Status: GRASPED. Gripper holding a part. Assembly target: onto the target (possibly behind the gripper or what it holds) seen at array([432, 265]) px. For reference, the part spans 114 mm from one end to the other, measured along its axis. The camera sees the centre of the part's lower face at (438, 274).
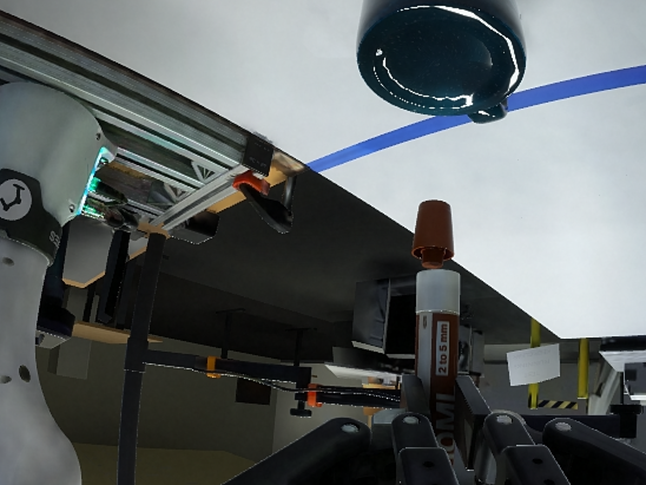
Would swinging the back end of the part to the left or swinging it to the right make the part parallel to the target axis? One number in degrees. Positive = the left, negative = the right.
+2
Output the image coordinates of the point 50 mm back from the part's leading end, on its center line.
(435, 397)
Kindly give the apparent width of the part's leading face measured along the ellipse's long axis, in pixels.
43 px
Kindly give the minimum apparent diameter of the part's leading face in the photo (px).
10 px
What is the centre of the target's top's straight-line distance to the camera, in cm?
18.4 cm
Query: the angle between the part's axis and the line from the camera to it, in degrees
76°
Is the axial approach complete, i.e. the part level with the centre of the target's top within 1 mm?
No
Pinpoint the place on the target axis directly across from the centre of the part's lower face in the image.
(431, 278)
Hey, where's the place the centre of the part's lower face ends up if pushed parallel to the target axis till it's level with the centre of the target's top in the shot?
(438, 261)
